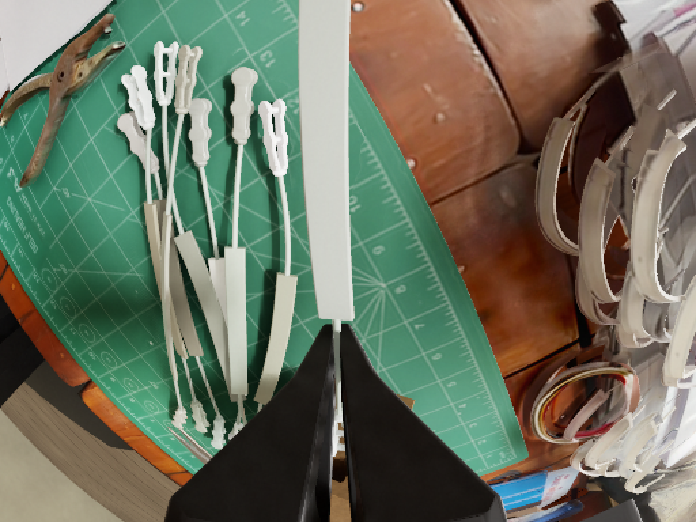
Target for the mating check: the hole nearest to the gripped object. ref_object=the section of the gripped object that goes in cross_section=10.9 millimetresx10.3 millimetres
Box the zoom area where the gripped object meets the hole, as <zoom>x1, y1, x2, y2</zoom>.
<zoom>260, 380, 400, 520</zoom>
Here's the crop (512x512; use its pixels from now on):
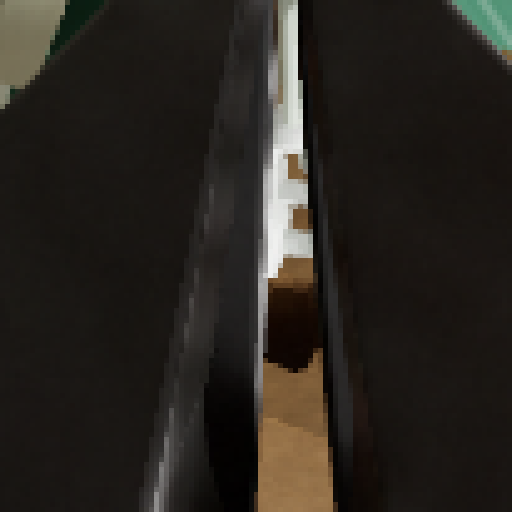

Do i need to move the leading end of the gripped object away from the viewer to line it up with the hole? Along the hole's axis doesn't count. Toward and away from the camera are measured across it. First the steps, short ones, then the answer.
Leading end at (307, 259), hole at (277, 315)
Gap along the axis ≈ 5.1 mm
Pushed straight in, it lands at (301, 280)
Its miss has a component of 40.1 px away from the viewer
Scale that way ≈ 6.45 px/mm
Offset = 40.1 / 6.45 = 6.2 mm
=> no

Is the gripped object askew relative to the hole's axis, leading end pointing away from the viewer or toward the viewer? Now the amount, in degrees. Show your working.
Leading end at (307, 259)
30 mm back along its center line: (291, 136)
If it were straight, that would be at (352, 111)
The difference has a component of 34.7 px toward the viewer
At about 6.98 px/mm, that's 34.7 / 6.98 = 5.0 mm
Its tail end leans asin(5.0 / 30) = 10° that way, so its leading end points away from the viewer
=> 10° away

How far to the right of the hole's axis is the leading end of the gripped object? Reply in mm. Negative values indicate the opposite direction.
+1.6

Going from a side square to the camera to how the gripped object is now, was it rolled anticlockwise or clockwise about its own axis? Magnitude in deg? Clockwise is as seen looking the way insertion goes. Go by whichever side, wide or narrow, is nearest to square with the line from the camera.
18° clockwise

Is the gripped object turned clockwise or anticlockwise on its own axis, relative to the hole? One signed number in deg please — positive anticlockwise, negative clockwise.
+11

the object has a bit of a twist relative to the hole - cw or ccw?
ccw

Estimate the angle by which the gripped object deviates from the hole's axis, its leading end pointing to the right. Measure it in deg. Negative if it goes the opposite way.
+11

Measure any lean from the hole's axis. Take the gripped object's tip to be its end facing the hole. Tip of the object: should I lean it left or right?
Left.
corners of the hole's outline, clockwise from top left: (250, 257), (344, 295), (305, 376), (206, 335)
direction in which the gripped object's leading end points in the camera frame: [0.05, 0.85, 0.53]
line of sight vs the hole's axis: 32°
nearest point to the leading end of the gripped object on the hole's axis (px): (283, 295)
